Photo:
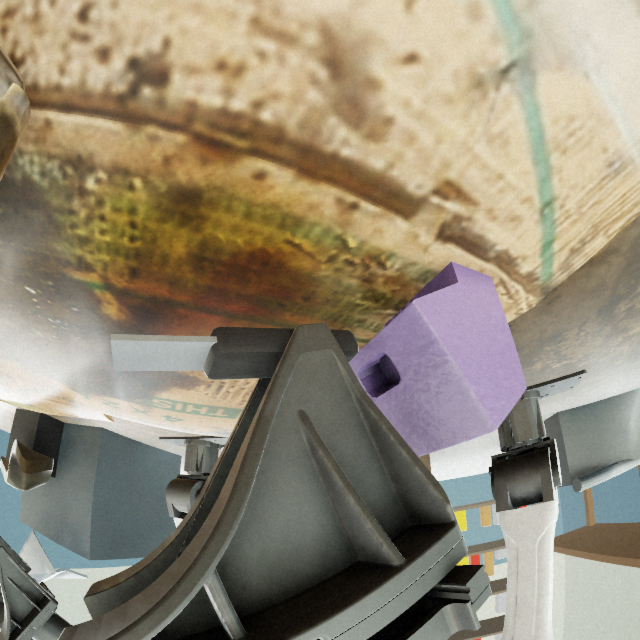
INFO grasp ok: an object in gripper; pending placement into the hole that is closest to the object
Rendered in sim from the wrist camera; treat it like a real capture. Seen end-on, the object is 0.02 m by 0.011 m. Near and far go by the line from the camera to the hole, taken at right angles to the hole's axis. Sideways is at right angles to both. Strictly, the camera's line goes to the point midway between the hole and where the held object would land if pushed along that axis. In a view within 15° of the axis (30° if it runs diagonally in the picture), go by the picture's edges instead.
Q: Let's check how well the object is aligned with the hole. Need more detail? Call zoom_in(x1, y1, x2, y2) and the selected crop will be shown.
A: zoom_in(160, 190, 480, 510)
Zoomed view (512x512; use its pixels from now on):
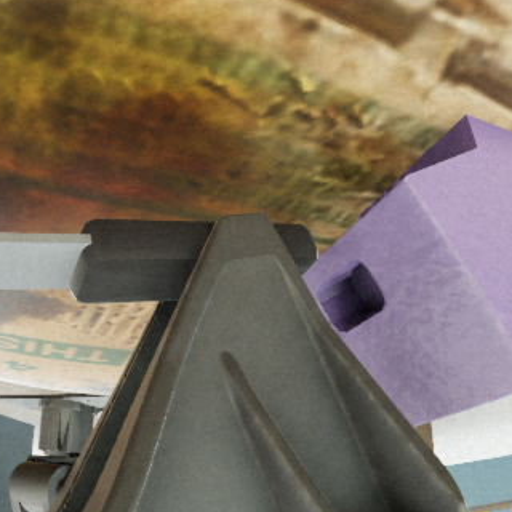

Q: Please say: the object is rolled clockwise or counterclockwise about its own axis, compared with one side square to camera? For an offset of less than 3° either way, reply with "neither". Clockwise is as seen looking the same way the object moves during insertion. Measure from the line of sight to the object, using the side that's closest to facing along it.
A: counterclockwise

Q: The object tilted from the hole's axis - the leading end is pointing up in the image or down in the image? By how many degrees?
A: down, 17°

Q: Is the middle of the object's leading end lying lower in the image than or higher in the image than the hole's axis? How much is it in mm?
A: higher, 14.7 mm

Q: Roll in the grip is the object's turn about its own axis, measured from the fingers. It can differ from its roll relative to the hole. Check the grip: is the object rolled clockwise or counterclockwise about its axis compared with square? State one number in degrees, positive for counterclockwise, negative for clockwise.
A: 6
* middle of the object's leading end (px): (299, 259)
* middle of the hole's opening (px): (348, 297)
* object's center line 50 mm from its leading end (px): (102, 263)
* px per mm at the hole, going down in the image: 3.7

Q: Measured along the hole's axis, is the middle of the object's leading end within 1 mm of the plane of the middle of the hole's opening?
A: no
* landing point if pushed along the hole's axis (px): (333, 244)
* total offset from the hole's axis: 15.3 mm
